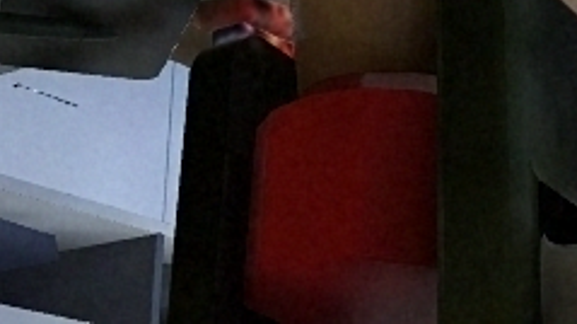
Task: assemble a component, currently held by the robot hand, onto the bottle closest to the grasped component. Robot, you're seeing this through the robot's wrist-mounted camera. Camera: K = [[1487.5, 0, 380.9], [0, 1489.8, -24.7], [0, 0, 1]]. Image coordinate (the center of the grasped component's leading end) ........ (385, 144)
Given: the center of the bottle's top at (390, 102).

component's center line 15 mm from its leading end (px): (381, 303)
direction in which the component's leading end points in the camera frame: [0.03, -0.87, 0.50]
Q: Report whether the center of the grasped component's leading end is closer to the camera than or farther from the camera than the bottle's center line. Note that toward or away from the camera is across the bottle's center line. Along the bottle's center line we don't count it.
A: closer
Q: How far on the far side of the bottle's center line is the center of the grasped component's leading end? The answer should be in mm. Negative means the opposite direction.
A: -3.9
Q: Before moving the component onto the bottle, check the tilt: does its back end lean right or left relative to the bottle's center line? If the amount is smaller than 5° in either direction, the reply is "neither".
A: neither
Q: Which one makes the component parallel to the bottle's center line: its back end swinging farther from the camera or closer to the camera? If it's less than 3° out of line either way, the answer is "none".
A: farther
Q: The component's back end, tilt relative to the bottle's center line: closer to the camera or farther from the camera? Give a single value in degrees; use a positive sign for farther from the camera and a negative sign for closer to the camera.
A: -7
